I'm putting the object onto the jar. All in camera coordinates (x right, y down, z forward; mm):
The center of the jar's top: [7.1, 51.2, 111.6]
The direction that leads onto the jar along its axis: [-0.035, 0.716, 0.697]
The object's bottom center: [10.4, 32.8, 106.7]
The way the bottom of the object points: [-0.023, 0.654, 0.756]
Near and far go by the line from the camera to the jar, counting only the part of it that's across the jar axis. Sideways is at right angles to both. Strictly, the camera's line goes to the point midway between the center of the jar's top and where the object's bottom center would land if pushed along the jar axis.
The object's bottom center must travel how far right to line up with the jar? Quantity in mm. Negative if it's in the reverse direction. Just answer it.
-0.3

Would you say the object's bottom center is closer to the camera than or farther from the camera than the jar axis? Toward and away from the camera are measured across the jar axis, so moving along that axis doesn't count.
farther

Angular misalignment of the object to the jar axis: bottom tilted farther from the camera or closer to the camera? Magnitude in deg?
farther, 5°
